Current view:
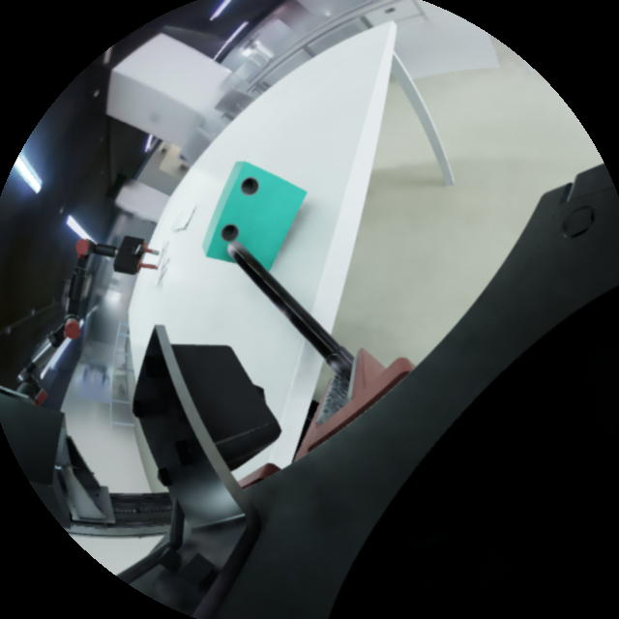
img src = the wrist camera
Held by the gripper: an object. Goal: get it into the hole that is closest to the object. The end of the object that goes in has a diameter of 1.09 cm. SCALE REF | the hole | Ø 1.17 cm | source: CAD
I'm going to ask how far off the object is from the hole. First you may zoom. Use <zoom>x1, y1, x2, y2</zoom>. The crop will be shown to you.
<zoom>180, 190, 280, 290</zoom>
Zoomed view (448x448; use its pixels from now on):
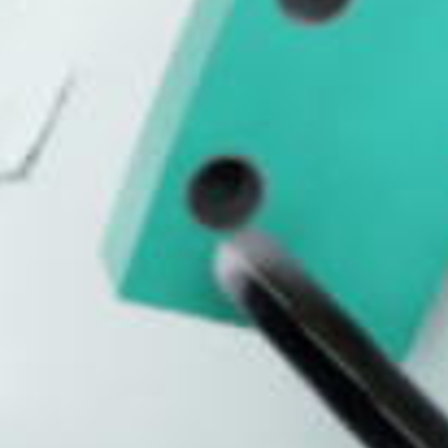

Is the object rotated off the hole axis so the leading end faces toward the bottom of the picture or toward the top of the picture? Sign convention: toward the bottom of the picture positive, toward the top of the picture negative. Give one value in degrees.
-20

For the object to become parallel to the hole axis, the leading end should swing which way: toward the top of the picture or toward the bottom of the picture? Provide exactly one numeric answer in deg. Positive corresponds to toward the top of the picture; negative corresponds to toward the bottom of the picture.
-20

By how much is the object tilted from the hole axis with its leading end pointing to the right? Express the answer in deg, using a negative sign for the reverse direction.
-13

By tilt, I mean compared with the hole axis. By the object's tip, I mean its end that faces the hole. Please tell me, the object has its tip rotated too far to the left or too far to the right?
Too far to the left.
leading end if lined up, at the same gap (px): (241, 212)
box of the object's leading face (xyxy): [206, 223, 267, 281]
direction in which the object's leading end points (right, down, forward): [-0.67, -0.68, 0.29]
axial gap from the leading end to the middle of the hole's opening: 10.6 mm
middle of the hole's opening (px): (225, 193)
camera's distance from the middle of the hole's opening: 16.6 cm

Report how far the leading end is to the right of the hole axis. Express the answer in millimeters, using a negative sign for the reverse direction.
-1.7

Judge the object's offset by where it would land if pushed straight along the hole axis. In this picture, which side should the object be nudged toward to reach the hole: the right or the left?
It should be nudged toward the right.
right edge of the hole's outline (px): (260, 184)
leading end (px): (237, 252)
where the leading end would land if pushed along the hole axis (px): (221, 231)
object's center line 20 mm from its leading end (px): (308, 328)

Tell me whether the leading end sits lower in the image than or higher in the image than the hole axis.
lower

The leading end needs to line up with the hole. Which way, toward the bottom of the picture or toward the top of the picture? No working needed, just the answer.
up
